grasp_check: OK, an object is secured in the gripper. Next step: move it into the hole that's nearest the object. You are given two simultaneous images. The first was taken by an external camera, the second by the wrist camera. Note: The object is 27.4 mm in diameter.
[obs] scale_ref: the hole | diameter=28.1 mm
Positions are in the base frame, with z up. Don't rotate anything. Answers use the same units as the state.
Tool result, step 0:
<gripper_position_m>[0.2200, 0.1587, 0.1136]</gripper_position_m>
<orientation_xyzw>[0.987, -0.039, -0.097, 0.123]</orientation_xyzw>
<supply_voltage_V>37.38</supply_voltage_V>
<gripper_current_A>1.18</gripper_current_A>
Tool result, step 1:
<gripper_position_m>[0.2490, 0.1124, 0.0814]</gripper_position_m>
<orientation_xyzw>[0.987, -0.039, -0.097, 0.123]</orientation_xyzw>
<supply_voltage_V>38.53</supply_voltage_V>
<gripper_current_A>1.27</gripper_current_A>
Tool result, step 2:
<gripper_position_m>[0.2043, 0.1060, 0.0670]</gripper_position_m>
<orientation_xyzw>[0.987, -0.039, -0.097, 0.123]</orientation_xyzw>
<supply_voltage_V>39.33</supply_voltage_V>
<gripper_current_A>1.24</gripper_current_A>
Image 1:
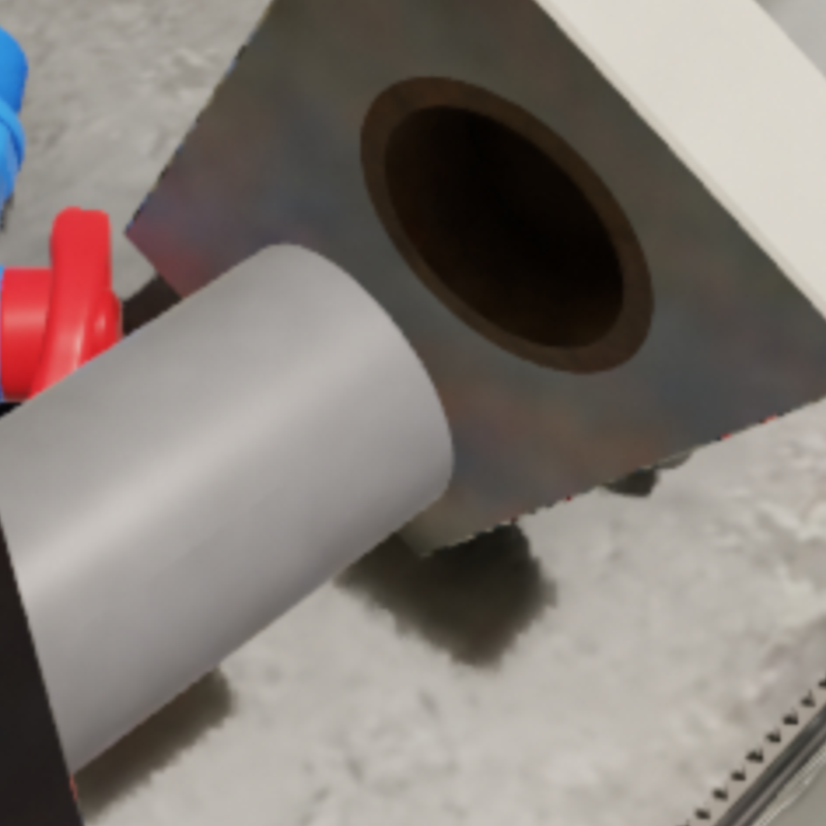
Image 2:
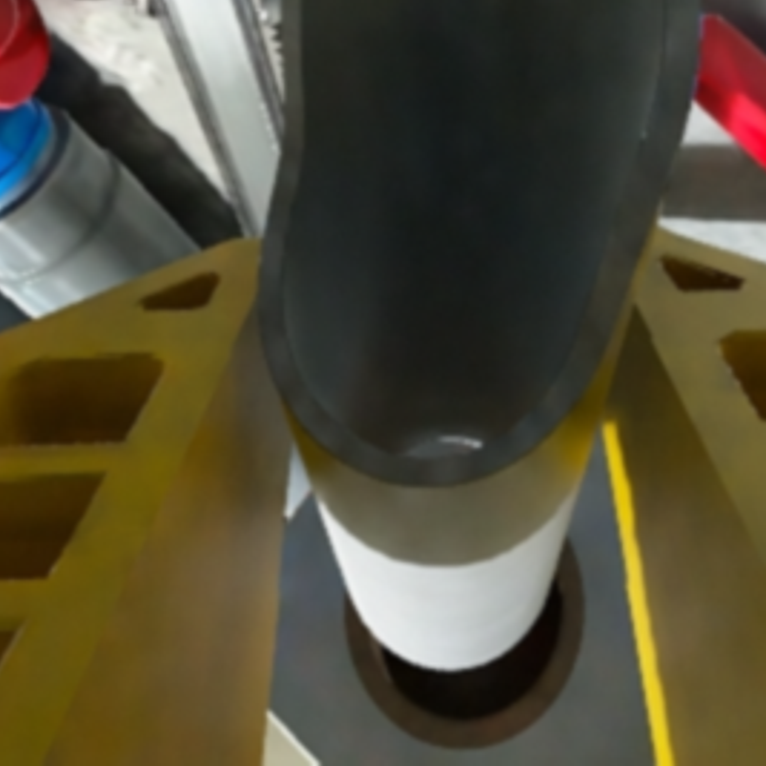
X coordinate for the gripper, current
0.2043 m
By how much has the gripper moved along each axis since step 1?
[-0.0447, -0.0064, -0.0144]
